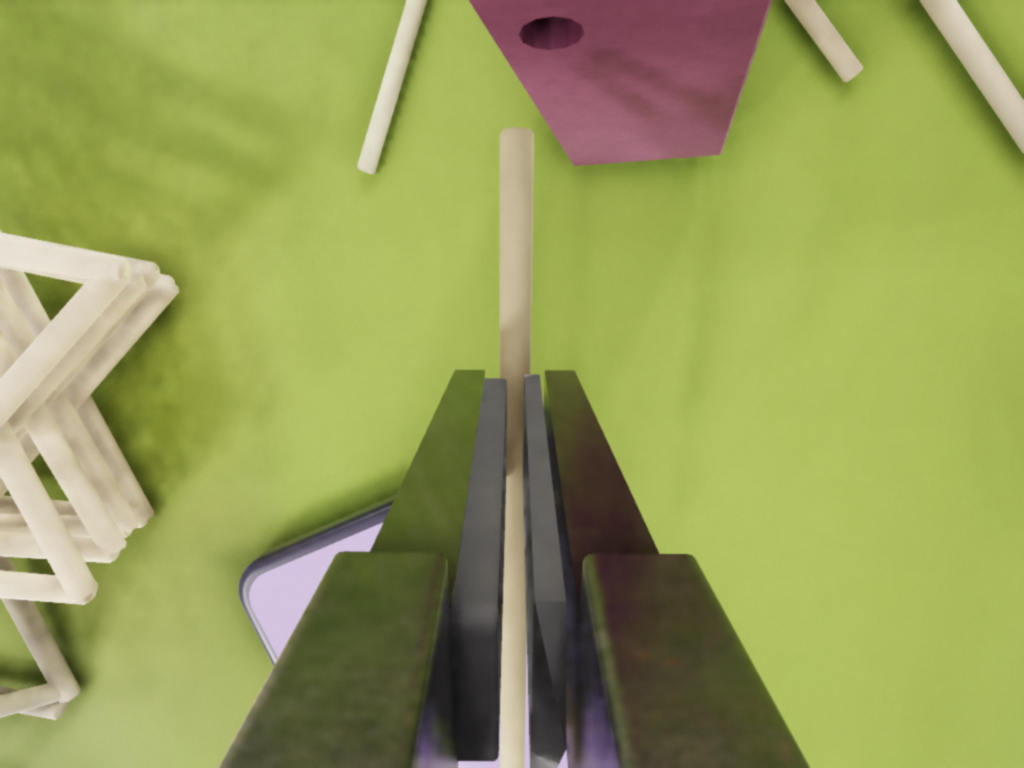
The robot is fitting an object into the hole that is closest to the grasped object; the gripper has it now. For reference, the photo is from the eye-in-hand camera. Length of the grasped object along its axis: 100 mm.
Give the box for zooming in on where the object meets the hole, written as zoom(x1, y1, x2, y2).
zoom(230, 0, 770, 540)
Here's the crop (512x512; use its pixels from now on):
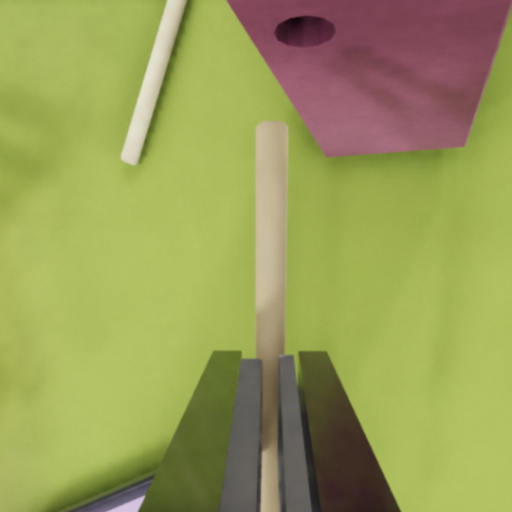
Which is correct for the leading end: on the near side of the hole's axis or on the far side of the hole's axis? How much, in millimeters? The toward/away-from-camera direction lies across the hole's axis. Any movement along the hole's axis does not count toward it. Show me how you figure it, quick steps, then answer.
Leading end at (271, 123), hole at (304, 32)
Gap along the axis ≈ 11.9 mm
Pushed straight in, it lands at (271, 24)
Its miss has a component of 8.9 px to the near side
Scale that way ≈ 4.01 px/mm
Offset = 8.9 / 4.01 = 2.2 mm
Final answer: Near side, 2.2 mm
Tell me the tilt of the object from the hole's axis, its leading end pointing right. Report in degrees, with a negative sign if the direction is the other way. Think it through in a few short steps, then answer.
Leading end at (271, 123)
50 mm back along its center line: (269, 476)
If it were straight, that would be at (272, 494)
The difference has a component of 4.2 px left
At about 6.77 px/mm, that's 4.2 / 6.77 = 0.6 mm
Its back end leans asin(0.6 / 50) = 1° that way, so its leading end points right
Final answer: +1
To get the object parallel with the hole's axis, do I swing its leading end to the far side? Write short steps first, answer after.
Leading end at (271, 123)
50 mm back along its center line: (269, 476)
If it were straight, that would be at (272, 494)
The difference has a component of 15.7 px to the far side
At about 2.44 px/mm, that's 15.7 / 2.44 = 6.4 mm
Its back end leans asin(6.4 / 50) = 7° that way, so its leading end points to the near side
Final answer: Yes
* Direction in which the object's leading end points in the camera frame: [0.01, -0.97, -0.25]
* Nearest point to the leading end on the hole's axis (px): (304, 128)
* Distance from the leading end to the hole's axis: 4.8 mm
